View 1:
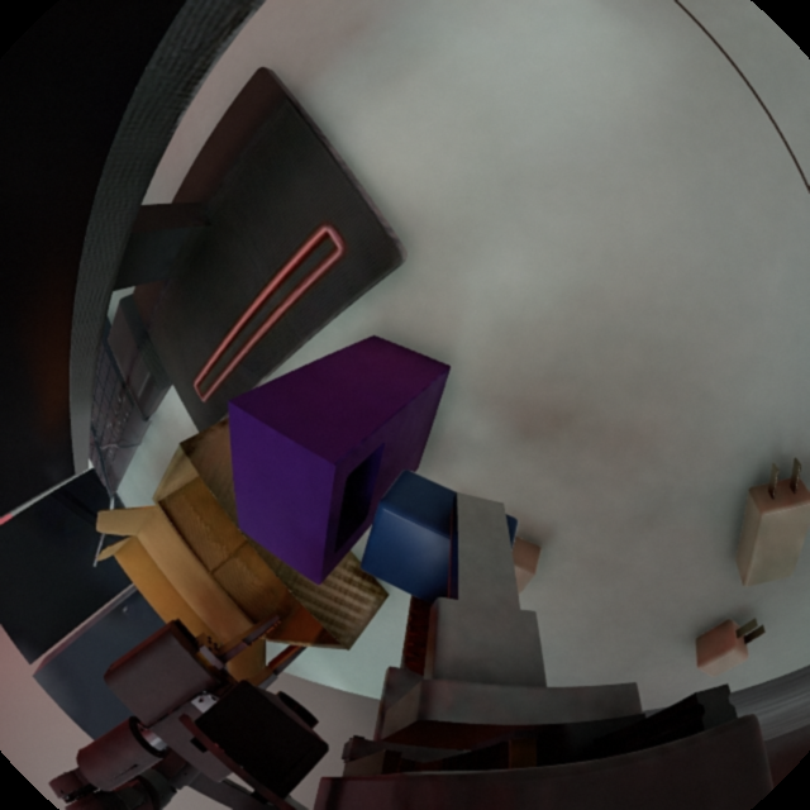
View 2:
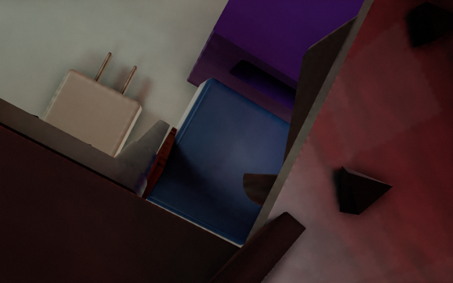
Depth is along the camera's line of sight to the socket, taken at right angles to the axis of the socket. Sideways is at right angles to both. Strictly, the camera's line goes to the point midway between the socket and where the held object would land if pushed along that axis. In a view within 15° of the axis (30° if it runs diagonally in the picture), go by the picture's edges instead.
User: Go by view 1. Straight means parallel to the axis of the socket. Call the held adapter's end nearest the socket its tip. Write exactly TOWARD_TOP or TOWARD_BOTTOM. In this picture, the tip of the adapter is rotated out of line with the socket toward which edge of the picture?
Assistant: TOWARD_BOTTOM

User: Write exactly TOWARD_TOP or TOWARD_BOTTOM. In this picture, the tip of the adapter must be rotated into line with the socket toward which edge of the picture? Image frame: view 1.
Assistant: TOWARD_TOP

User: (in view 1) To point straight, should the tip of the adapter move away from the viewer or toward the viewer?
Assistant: away

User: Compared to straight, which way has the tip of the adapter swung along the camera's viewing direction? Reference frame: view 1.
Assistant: Toward the camera

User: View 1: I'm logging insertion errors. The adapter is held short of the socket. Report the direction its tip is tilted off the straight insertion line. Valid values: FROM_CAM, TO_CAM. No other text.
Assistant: TO_CAM

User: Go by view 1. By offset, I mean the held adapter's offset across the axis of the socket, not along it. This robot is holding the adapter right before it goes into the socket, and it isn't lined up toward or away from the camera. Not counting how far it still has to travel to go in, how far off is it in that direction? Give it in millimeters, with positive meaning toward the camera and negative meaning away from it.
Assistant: -8 mm

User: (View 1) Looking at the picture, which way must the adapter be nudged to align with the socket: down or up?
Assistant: Up
